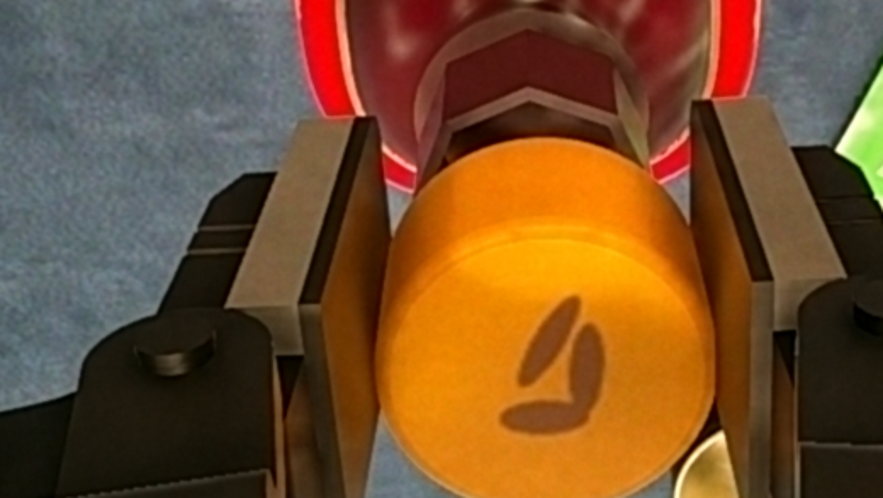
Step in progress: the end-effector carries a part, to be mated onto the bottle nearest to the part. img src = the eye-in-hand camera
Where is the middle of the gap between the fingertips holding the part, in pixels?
(539, 231)

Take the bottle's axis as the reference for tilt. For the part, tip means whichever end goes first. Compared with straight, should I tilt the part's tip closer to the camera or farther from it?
Closer to the camera.

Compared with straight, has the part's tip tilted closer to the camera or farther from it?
Farther from the camera.

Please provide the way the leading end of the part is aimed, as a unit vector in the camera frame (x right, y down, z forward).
[-0.04, -0.43, 0.90]

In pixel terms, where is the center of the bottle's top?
(533, 195)

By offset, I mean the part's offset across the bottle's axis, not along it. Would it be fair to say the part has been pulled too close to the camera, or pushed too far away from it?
pushed

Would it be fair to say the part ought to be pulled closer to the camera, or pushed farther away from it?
pulled

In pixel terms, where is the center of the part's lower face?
(543, 280)

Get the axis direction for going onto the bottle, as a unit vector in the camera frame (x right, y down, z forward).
[-0.04, -0.51, 0.86]

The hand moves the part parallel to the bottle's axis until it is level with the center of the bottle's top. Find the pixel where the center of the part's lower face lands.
(540, 212)

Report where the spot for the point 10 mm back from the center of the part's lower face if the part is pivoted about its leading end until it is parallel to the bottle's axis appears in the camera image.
(544, 342)

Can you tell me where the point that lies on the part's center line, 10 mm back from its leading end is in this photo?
(545, 333)

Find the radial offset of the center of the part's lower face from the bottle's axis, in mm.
2
